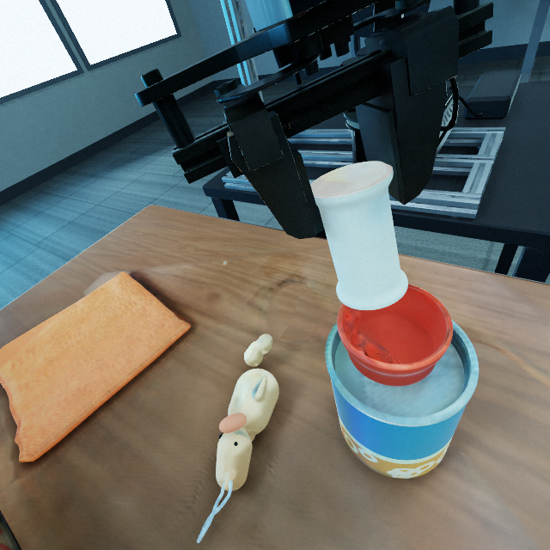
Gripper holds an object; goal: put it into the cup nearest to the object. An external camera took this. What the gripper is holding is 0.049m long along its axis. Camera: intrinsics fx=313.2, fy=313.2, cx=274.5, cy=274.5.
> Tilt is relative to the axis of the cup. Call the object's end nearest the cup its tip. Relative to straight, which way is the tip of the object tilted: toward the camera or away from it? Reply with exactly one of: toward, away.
toward
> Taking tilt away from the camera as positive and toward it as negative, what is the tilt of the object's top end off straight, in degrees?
+7.9°
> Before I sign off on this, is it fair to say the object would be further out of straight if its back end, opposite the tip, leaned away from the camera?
Yes
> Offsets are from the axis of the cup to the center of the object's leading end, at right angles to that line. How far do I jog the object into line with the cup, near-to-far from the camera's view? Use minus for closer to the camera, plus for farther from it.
-5.1 mm
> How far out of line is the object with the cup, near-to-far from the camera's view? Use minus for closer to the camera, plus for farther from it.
+5.1 mm
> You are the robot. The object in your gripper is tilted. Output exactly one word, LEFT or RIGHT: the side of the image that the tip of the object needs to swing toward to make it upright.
LEFT
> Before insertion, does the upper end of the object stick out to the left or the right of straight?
left
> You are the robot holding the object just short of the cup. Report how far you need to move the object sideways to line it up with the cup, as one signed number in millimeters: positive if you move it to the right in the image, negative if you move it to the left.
+8.5 mm
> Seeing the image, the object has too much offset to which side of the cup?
The left
